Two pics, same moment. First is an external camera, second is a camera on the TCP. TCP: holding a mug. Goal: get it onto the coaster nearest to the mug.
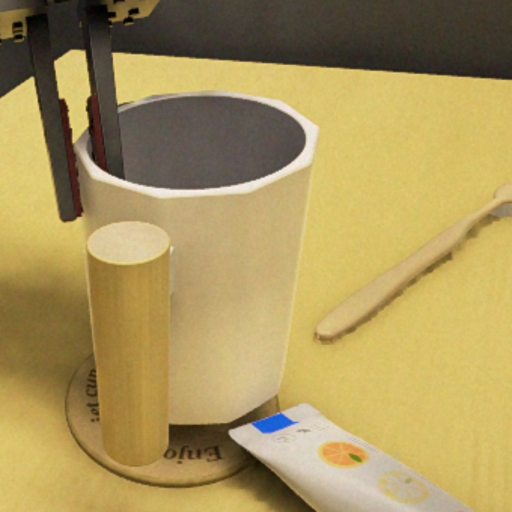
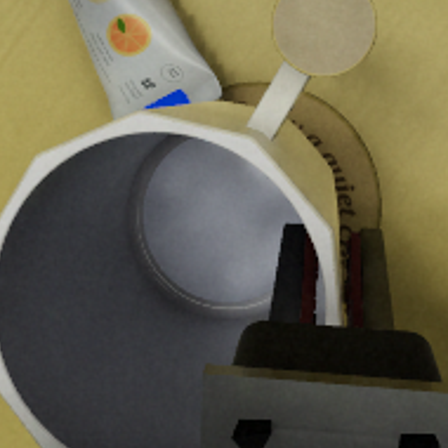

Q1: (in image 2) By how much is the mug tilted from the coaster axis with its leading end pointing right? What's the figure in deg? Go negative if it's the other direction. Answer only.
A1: -1
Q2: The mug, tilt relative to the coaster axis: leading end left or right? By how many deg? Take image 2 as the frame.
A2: left, 1°
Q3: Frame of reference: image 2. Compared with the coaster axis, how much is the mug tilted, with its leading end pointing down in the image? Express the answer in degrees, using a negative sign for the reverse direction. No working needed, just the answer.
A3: 1
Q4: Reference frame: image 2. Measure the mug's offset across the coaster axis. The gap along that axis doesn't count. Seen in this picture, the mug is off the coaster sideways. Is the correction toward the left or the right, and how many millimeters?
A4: Toward the right, 8.4 mm
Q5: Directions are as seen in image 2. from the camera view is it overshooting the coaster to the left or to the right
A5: to the left
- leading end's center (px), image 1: (188, 355)
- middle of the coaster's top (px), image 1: (169, 395)
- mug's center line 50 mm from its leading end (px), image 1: (190, 264)
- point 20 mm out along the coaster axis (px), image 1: (169, 364)
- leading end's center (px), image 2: (227, 213)
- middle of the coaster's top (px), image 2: (258, 203)
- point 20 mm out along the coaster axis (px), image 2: (251, 213)
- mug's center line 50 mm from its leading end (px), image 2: (202, 244)
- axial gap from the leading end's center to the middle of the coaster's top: 24.5 mm
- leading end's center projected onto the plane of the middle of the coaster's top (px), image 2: (238, 200)
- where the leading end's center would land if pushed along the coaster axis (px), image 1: (187, 394)
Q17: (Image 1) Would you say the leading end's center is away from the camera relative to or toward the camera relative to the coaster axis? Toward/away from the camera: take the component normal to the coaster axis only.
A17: away
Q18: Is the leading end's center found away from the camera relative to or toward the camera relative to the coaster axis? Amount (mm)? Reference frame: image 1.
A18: away, 1.6 mm
